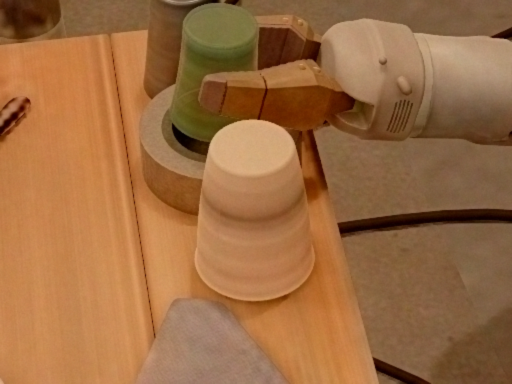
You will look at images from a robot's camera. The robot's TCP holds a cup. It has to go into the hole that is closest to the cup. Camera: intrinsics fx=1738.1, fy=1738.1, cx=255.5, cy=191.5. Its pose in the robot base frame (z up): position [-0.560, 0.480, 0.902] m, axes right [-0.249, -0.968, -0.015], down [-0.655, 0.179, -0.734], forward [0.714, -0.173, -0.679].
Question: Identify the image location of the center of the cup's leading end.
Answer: [214, 114]

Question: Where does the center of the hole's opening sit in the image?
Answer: [220, 124]

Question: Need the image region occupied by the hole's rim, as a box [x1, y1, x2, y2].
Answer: [172, 93, 268, 156]

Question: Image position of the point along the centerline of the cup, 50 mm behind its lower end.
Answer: [218, 61]

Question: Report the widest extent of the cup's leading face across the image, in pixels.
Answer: 91 px

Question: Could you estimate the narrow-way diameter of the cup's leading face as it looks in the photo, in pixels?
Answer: 57 px

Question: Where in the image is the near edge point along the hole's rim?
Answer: [221, 156]

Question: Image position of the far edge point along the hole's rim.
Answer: [219, 93]

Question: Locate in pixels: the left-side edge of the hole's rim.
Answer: [171, 126]

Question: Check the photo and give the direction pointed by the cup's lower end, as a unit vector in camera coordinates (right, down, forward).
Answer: [-0.07, 0.75, 0.66]

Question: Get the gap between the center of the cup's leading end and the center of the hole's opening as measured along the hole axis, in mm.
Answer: 6.5 mm

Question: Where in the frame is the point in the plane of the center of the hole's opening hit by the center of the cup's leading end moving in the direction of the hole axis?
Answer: [215, 120]

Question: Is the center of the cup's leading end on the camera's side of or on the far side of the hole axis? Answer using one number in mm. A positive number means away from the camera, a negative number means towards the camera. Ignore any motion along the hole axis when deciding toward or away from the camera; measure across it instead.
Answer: +5.1

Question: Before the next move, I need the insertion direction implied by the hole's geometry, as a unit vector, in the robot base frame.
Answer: [0.00, 0.00, -1.00]

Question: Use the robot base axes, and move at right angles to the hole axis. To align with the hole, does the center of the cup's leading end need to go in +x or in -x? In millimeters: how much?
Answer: -x, 5.8 mm

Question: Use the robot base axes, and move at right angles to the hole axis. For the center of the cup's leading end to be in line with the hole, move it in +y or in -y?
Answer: -y

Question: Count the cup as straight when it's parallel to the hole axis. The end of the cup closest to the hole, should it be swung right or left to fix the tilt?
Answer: It should be swung right.

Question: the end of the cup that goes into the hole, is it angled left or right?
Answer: left

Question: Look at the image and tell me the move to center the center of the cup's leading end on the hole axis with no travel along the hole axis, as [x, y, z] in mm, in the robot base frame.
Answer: [-5.8, -2.8, 0.0]
